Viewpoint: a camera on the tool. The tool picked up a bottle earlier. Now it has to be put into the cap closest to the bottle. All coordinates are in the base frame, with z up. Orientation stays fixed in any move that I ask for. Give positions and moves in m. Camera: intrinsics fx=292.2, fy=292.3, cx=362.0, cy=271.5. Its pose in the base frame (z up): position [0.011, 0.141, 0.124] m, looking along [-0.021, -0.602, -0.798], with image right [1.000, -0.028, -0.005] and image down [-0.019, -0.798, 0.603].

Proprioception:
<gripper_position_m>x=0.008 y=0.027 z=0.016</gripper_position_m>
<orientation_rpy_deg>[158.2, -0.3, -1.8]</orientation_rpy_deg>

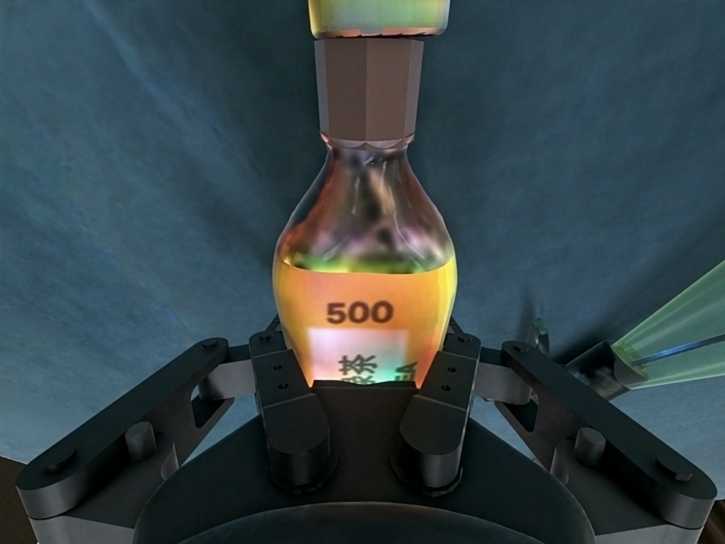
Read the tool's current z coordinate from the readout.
0.016 m
